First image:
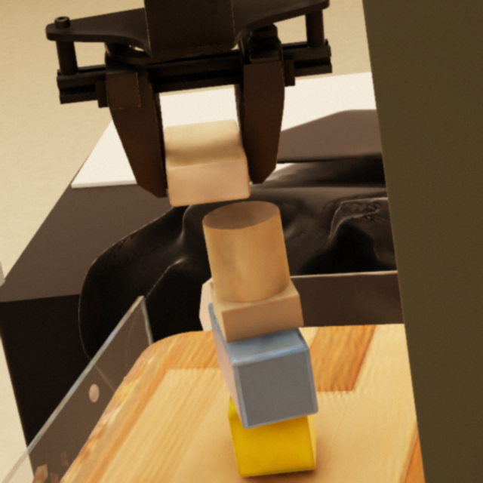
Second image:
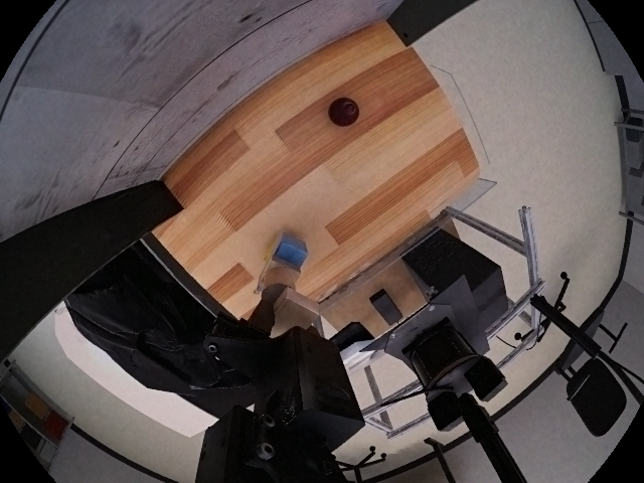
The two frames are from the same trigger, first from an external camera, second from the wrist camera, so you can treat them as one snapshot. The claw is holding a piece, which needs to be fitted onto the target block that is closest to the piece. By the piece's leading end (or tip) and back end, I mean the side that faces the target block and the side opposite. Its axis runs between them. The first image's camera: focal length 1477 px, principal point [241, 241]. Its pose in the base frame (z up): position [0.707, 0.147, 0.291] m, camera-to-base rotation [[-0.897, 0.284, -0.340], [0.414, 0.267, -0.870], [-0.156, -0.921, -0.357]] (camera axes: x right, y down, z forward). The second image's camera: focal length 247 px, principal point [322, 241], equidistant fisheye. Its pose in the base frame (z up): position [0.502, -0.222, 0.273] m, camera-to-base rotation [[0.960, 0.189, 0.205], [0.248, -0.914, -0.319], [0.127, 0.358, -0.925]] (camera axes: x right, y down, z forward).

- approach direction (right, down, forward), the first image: [0.16, 0.92, 0.36]
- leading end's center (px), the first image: [207, 180]
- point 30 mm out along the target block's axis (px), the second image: [277, 321]

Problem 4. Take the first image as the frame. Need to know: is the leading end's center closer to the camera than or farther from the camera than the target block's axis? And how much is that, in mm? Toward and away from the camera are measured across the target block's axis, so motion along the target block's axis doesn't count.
farther, 9.8 mm

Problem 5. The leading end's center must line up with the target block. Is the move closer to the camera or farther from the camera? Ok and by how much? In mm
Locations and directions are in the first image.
closer, 9.8 mm

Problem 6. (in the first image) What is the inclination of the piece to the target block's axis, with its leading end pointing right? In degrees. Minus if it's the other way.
-3.4

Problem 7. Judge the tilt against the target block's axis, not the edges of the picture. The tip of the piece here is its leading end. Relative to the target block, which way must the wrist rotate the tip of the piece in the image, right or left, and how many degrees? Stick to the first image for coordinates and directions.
Right, 3.4 degrees

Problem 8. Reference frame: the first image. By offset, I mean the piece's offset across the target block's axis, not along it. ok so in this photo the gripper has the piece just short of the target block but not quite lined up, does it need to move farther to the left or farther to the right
farther to the right

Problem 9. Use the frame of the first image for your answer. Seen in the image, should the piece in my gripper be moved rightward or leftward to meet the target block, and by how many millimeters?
Rightward, 10.2 mm
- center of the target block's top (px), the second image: [278, 298]
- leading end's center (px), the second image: [283, 320]
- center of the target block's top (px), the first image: [240, 214]
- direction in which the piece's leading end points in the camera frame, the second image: [-0.05, -0.36, 0.93]
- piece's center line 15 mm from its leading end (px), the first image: [202, 142]

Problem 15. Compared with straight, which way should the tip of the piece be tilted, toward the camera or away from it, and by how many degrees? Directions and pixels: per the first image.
Away from the camera, 2.8°

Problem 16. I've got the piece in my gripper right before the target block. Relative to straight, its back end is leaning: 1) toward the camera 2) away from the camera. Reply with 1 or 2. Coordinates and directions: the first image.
2
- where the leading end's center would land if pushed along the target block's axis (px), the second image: [283, 311]
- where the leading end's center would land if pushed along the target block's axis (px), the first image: [212, 210]
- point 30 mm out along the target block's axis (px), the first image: [227, 138]
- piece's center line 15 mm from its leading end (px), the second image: [281, 332]
